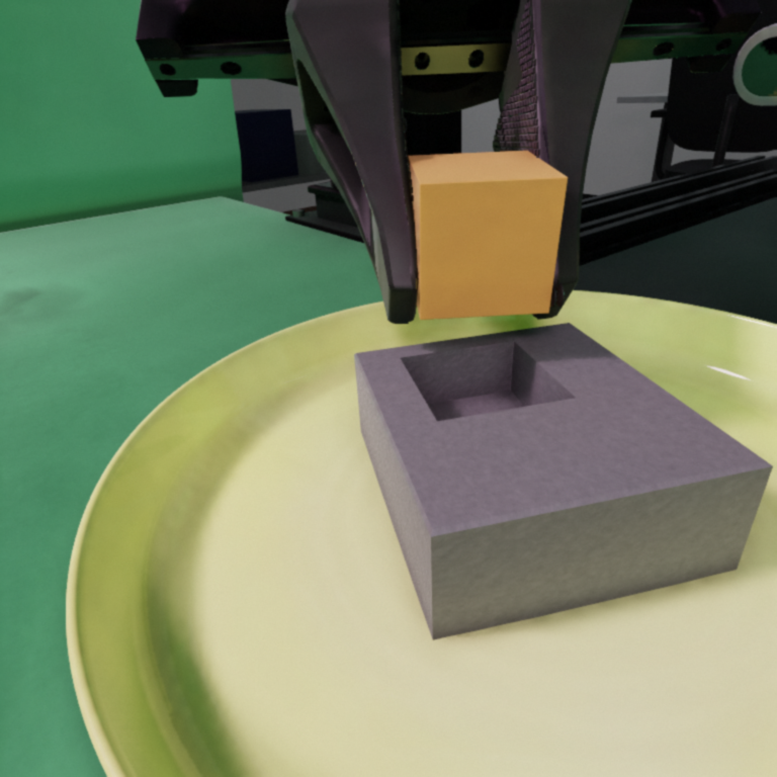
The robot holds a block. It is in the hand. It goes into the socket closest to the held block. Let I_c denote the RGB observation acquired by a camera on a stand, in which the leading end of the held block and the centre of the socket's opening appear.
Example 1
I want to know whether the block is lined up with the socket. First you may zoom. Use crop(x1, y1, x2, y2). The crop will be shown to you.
crop(270, 90, 690, 510)
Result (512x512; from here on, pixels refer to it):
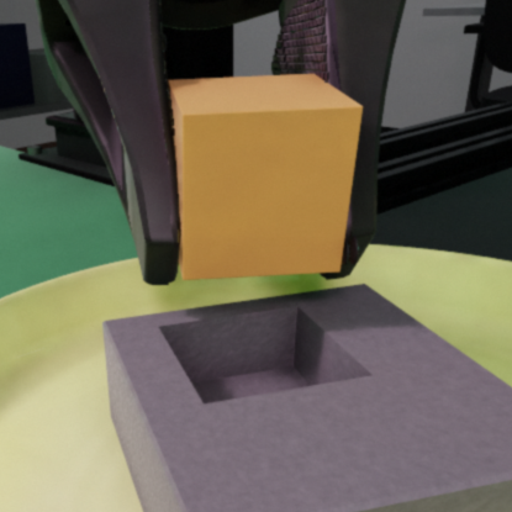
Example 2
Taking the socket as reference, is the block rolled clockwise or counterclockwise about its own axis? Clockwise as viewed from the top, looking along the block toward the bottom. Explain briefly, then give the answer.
Across its bottom, its midline runs from (175, 248) to (318, 241)
Matched to the socket, that would run from (177, 253) to (314, 236)
So it's rolled about 10° clockwise
=> Clockwise
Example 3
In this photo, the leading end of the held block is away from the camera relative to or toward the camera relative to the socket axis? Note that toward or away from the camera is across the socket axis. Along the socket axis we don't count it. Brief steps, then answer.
Bottom at (247, 244), socket at (256, 348)
Gap along the axis ≈ 14.3 mm
Pushed straight in, it lands at (245, 308)
Its miss has a component of 39.9 px away from the camera
Scale that way ≈ 2.15 px/mm
Offset = 39.9 / 2.15 = 18.6 mm
=> Away
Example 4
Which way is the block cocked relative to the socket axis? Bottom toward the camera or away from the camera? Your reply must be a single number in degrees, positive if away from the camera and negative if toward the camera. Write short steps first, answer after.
If it were straight, the block would be seen about 71° from end-on
It's seen about 67° from end-on
Its top leans 71 - 67 = 4° toward the camera, so its bottom points away from the camera
=> 4
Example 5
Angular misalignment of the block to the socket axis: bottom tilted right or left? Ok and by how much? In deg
Left, 2°
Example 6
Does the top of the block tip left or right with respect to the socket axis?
Right
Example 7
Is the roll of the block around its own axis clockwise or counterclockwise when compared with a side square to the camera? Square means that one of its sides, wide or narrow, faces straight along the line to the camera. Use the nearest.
Counterclockwise
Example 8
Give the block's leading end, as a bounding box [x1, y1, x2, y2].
[169, 215, 340, 280]
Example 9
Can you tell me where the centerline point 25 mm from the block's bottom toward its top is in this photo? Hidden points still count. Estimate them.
(254, 118)
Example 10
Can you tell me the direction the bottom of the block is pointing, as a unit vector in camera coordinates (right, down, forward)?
[0.03, 0.84, 0.54]
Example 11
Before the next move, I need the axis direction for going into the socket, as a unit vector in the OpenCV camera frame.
[0.05, 0.88, 0.48]
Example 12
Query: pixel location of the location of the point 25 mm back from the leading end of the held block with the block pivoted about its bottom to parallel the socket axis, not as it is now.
(250, 116)
